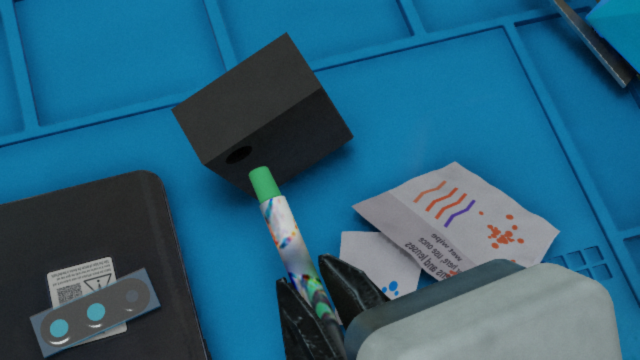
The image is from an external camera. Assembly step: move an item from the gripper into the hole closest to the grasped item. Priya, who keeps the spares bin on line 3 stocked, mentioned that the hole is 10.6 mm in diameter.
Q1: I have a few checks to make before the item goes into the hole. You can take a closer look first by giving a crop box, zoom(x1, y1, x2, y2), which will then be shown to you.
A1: zoom(190, 120, 330, 260)
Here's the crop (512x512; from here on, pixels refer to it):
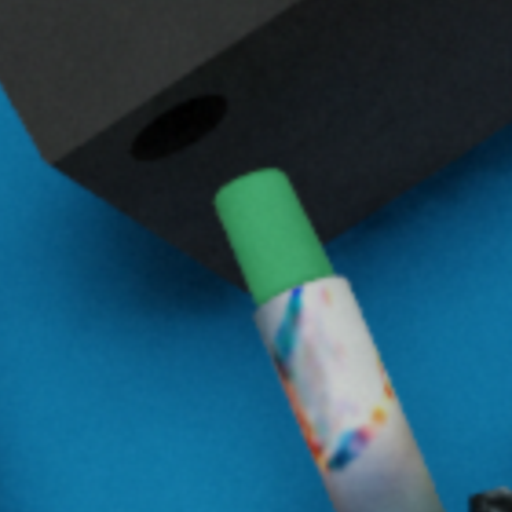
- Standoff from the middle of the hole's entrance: 0.91 cm
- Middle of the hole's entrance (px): (179, 128)
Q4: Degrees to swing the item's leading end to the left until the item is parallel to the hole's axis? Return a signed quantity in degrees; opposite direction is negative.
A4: 8
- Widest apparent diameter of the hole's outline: 111 px
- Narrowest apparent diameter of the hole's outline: 42 px
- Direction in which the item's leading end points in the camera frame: [-0.39, -0.90, 0.21]
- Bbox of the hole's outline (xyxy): [130, 94, 228, 161]
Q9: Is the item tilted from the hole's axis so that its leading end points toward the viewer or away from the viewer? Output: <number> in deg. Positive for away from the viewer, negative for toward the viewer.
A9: -5
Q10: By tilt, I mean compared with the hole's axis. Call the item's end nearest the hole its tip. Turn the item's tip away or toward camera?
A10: away
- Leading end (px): (247, 182)
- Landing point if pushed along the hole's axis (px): (201, 105)
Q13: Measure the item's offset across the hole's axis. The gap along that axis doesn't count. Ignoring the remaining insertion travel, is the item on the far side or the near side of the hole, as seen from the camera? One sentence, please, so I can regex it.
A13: It is on the near side.
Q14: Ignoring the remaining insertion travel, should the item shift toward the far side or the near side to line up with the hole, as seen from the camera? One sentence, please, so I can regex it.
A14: It should shift toward the far side.
